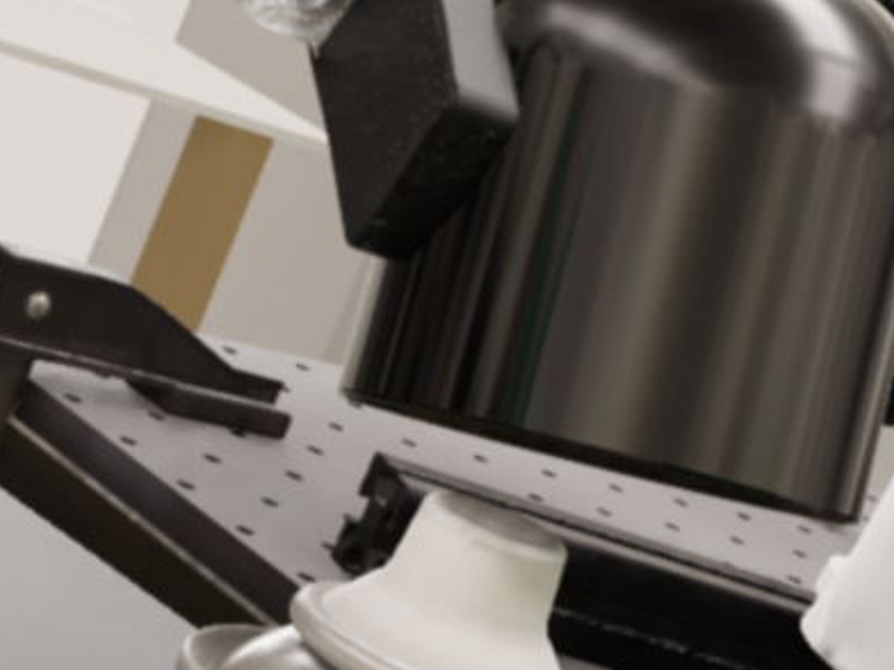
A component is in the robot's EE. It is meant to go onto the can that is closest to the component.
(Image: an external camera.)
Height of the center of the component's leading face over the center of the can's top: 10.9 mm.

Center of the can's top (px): [498, 519]
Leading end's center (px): [597, 461]
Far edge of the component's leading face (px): [600, 469]
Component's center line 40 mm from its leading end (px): [696, 71]
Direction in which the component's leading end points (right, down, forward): [-0.24, 0.97, -0.01]
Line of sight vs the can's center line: 78°
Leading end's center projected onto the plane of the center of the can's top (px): [555, 560]
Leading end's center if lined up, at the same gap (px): [540, 421]

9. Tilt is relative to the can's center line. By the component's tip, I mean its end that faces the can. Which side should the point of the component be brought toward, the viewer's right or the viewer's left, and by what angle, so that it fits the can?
The viewer's left, 9°

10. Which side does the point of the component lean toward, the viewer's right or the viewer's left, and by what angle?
The viewer's right, 9°

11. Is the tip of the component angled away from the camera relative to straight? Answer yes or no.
no

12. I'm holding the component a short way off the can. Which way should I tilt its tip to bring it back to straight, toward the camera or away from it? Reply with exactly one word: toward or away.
away

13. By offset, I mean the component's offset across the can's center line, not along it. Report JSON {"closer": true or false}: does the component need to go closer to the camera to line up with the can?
{"closer": false}

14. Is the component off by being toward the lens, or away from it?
Toward the lens, 8 mm.
